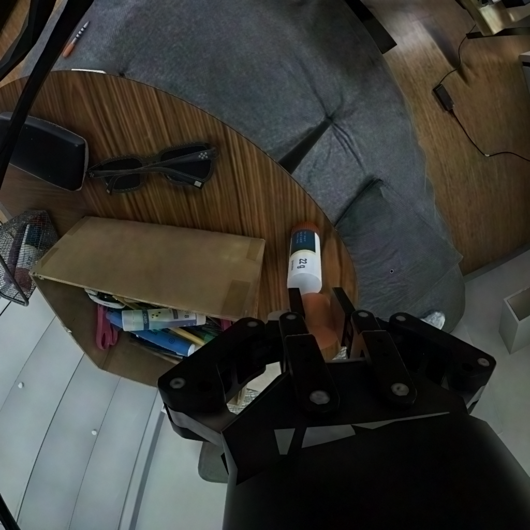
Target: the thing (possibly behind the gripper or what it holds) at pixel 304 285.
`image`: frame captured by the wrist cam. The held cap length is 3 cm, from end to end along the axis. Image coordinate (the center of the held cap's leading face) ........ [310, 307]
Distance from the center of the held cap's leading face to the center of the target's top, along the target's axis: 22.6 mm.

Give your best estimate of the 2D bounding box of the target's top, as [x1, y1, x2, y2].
[287, 273, 321, 297]
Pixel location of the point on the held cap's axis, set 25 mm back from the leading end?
[315, 333]
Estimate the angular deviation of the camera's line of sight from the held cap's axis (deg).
43°
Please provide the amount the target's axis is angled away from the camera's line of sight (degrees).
45°
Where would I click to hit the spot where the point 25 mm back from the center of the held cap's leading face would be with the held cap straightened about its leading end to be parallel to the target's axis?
[310, 336]
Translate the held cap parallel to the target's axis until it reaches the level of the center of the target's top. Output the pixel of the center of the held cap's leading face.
[311, 284]
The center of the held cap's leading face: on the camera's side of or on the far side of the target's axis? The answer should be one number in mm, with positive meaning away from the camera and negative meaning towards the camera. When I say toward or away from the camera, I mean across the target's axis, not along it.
-1
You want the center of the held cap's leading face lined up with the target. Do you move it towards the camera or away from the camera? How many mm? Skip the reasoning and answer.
away, 1 mm
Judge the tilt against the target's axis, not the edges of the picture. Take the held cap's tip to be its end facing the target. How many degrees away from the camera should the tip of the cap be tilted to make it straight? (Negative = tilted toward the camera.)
-6°
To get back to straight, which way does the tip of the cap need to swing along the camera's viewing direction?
Toward the camera
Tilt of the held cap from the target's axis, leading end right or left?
left
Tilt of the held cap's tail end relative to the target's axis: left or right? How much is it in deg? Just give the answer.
right, 7°
